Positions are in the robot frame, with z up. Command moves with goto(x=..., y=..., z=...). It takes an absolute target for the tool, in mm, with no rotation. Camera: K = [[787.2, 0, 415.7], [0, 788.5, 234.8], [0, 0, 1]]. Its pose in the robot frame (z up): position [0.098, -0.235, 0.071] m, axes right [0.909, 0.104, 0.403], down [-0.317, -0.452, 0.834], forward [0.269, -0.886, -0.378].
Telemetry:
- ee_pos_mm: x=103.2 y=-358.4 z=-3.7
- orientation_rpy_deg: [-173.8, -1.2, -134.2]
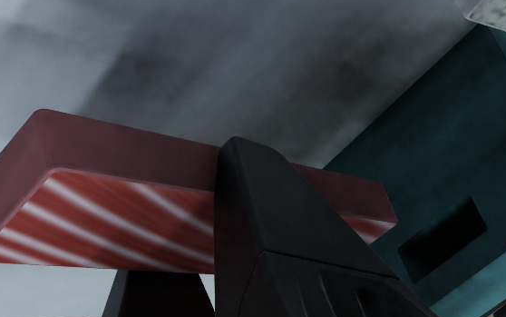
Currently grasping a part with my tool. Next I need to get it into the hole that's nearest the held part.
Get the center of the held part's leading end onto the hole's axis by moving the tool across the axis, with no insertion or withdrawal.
goto(x=103.7, y=-357.8, z=-3.9)
